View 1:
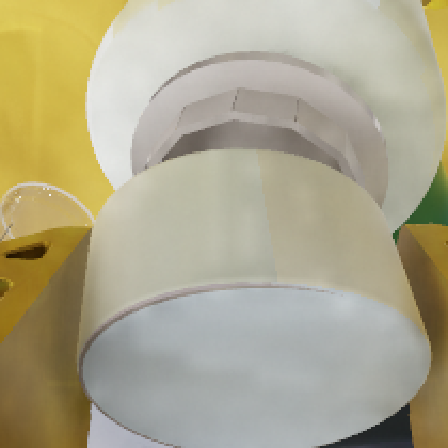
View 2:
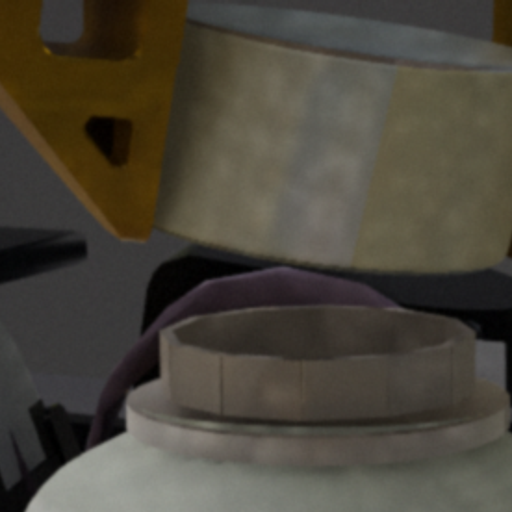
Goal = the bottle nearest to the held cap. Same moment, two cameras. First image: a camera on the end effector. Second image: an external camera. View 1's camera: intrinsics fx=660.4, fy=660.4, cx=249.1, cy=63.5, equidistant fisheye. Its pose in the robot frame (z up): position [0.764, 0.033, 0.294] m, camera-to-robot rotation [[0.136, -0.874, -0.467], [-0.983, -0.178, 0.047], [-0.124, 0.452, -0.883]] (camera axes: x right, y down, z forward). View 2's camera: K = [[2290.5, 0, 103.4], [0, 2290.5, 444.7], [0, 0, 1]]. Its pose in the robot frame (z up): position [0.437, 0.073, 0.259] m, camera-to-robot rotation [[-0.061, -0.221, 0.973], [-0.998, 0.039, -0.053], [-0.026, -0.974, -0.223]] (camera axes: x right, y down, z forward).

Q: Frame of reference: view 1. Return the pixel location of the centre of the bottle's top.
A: (248, 208)
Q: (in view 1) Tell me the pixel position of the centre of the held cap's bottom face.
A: (240, 253)
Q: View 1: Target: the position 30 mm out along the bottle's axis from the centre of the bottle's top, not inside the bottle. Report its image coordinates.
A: (219, 355)
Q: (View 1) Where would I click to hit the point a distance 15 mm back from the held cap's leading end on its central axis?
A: (242, 336)
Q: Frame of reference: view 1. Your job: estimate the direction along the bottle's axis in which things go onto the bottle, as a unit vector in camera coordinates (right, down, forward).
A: [0.12, -0.45, 0.88]
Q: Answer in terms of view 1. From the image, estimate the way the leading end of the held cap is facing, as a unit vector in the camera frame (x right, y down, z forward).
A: [-0.03, -0.53, 0.85]
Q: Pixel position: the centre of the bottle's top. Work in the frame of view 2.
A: (313, 331)
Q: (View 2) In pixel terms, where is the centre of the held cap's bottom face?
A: (313, 236)
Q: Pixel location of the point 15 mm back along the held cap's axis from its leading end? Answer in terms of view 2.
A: (335, 105)
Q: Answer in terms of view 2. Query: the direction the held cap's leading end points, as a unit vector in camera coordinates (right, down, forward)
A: [-0.14, 0.95, 0.27]
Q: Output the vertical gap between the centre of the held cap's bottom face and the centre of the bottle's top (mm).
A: 11 mm
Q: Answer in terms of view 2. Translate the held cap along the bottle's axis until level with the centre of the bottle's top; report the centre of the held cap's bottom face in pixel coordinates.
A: (313, 330)
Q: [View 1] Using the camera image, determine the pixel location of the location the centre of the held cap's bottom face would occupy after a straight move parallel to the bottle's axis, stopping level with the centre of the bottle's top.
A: (249, 207)
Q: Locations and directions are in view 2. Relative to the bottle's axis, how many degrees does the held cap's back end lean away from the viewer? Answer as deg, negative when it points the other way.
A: -2
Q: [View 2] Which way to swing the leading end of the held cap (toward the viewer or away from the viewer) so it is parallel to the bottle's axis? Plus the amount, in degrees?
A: Toward, 2°
